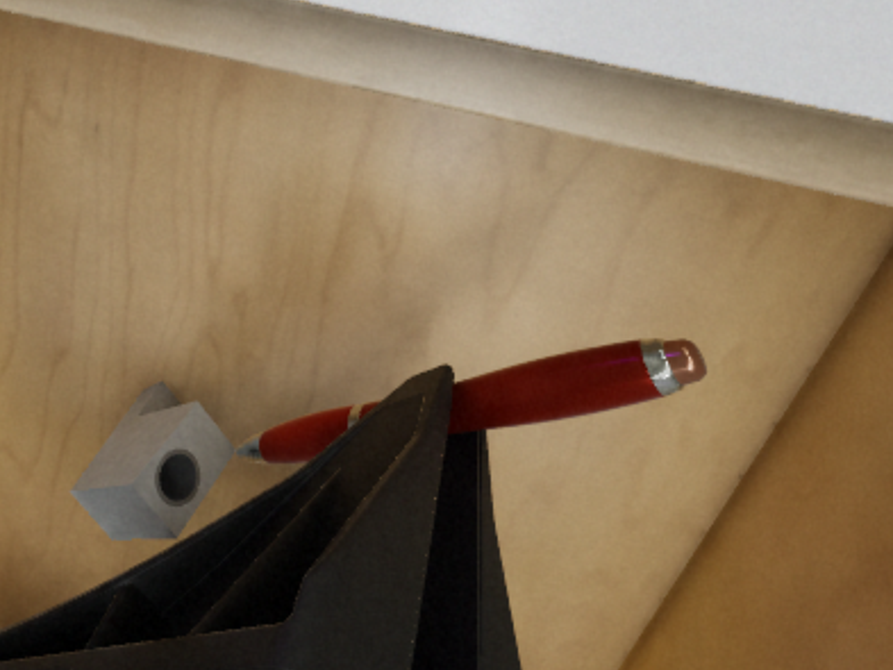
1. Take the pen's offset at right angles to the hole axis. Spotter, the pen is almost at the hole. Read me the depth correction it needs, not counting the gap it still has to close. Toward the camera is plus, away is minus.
+17.9 mm
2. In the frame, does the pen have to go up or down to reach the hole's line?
It has to go down in the frame.
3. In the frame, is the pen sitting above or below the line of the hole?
Above
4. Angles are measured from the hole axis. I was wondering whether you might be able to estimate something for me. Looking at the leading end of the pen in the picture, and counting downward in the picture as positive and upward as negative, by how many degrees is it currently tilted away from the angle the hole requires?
+1.6°
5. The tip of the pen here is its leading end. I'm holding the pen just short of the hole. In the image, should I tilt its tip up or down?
Up
